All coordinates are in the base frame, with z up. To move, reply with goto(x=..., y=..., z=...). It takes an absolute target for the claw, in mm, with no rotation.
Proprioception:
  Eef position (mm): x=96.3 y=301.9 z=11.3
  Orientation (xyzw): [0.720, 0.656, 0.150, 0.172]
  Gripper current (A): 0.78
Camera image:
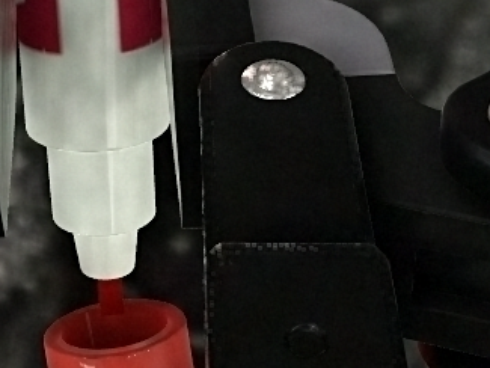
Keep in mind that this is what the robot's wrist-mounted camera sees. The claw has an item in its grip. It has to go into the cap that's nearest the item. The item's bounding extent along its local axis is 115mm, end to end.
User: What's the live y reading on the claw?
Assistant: 301.9 mm
